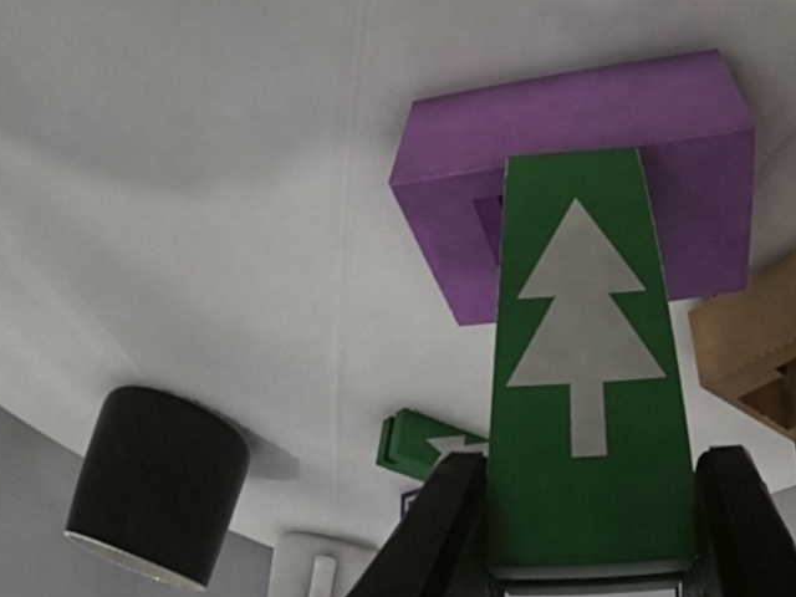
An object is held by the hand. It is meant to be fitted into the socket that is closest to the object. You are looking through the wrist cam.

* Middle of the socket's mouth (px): [545, 230]
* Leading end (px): [574, 191]
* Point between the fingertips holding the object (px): [592, 507]
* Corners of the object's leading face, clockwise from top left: [505, 153], [637, 143], [636, 224], [519, 233]
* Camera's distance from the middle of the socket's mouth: 13.0 cm
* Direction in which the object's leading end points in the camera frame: [0.05, -0.67, 0.74]
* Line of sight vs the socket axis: 45.0°
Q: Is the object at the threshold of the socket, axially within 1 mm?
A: No
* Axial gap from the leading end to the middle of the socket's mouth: 6 mm
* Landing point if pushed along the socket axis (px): [573, 169]
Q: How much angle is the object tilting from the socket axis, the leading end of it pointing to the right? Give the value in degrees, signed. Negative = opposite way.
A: -0.6
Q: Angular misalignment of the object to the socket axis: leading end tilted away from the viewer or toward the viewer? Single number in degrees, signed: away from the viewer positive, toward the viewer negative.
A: -0.3
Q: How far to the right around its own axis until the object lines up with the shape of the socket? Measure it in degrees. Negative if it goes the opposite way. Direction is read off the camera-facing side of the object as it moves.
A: -6.3
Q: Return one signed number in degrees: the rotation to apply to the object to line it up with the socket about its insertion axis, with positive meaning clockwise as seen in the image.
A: -6.3
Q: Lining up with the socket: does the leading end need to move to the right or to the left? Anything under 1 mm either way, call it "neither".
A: Left
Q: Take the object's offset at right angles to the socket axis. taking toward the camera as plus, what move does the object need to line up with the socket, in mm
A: -17 mm
